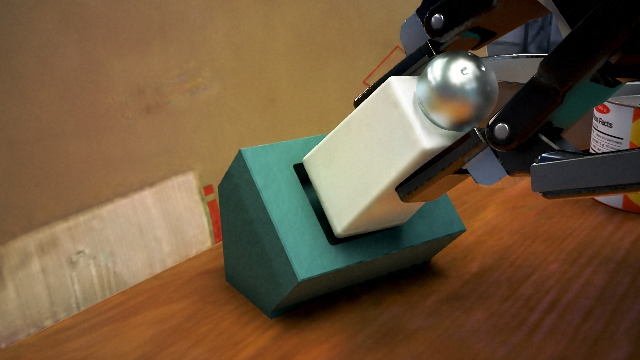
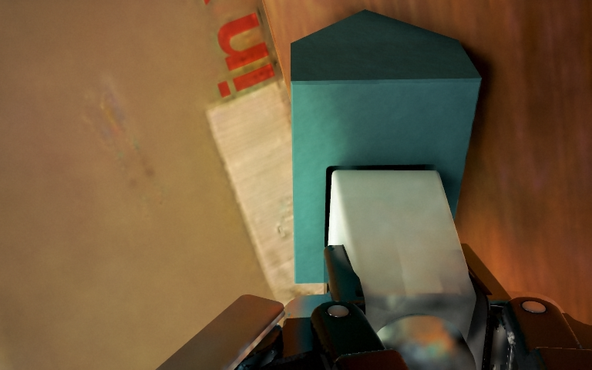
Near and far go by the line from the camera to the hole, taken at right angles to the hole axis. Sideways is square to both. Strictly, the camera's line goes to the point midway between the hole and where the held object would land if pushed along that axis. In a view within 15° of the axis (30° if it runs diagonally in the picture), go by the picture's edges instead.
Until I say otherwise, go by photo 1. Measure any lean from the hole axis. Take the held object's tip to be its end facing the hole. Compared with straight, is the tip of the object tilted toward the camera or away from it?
The tip is tilted 4° toward the camera.
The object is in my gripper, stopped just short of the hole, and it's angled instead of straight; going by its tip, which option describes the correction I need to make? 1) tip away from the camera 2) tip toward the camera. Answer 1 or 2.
1
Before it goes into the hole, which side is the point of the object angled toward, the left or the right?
It's angled toward the left.
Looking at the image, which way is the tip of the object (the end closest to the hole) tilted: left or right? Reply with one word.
left
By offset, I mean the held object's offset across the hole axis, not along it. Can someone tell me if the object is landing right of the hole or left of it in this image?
It's landing right of it.
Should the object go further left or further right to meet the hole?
left
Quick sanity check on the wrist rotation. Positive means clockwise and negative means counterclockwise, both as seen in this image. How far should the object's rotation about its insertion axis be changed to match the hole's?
-2°
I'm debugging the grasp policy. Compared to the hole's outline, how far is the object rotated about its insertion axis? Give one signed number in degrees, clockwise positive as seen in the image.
2°
